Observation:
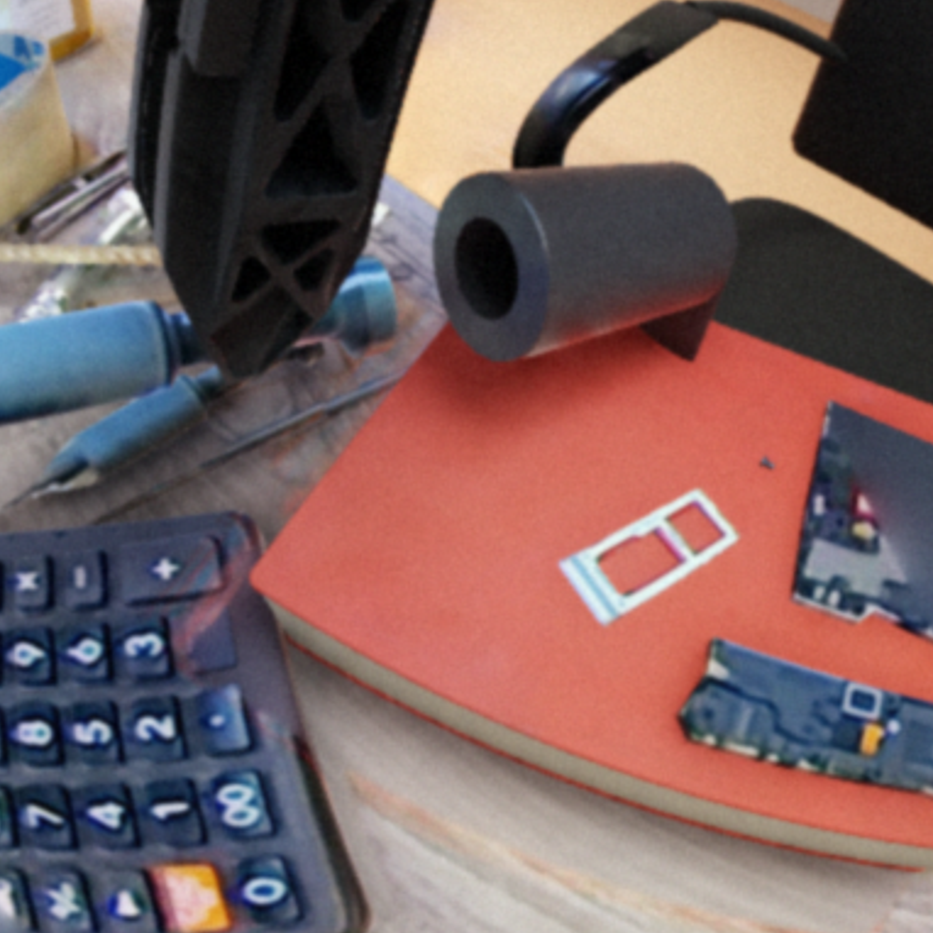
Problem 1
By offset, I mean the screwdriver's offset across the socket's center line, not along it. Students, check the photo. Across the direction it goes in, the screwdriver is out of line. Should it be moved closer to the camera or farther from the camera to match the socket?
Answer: Closer
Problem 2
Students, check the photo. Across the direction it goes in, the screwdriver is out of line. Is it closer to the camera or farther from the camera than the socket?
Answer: Farther
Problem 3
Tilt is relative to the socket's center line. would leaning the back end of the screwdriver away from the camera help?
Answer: no
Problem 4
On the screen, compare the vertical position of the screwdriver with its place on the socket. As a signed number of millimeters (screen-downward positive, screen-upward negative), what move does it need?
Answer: -2 mm
